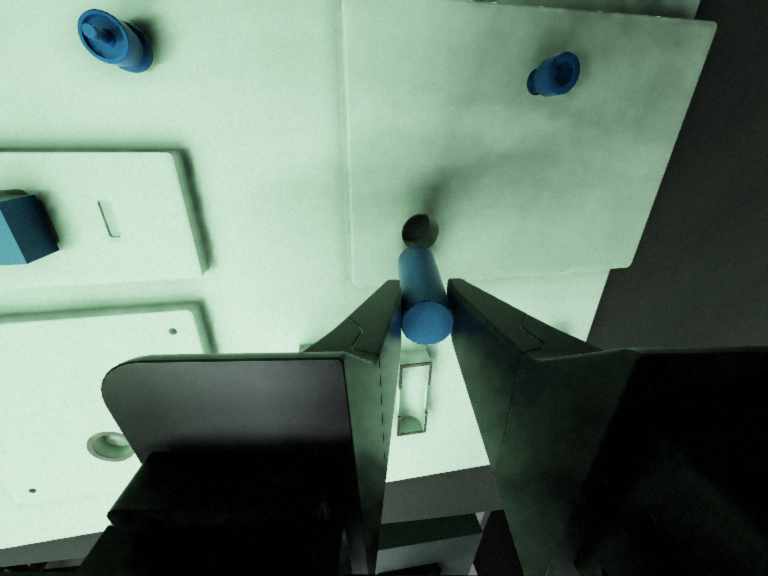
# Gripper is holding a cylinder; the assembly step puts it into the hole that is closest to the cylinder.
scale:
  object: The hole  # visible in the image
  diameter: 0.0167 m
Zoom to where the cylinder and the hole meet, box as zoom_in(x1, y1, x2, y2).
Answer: zoom_in(360, 200, 510, 350)
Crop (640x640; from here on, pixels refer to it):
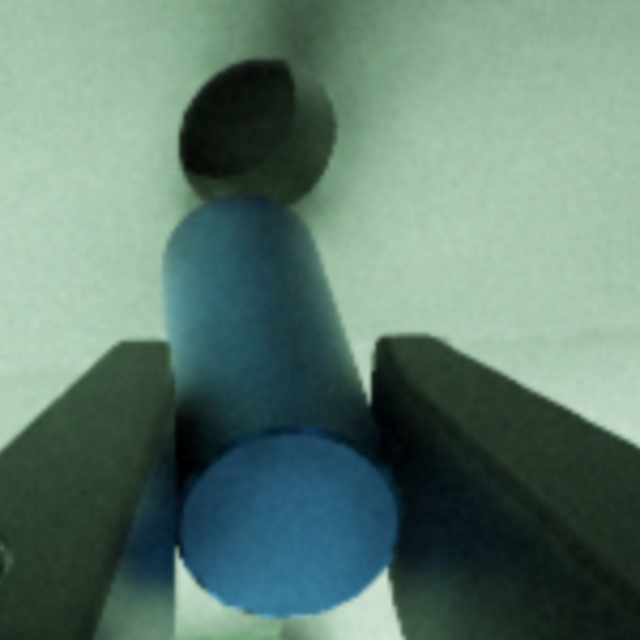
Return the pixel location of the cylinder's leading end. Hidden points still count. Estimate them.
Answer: (240, 267)
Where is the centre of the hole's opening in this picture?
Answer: (258, 139)
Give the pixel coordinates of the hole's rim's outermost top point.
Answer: (262, 58)
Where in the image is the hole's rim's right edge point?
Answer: (336, 135)
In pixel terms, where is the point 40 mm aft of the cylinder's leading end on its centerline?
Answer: (275, 460)
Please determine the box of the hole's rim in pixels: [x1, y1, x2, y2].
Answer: [180, 58, 335, 216]
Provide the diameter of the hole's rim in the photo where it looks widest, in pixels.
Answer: 164 px
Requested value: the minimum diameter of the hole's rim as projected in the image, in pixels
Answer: 148 px
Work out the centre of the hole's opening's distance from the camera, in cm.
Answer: 14.7 cm
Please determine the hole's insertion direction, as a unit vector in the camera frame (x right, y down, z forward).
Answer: [-0.18, -0.42, 0.89]
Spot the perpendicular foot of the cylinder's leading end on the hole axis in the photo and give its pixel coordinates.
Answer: (281, 161)
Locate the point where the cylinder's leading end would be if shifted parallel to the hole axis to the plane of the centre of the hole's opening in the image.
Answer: (219, 240)
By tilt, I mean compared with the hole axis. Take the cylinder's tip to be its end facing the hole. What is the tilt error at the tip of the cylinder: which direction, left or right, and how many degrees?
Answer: Right, 12°
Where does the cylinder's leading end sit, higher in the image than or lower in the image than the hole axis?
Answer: lower
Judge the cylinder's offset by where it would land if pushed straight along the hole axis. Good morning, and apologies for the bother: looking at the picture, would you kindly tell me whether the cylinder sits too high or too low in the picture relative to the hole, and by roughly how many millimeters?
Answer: Too low, by 10.9 mm
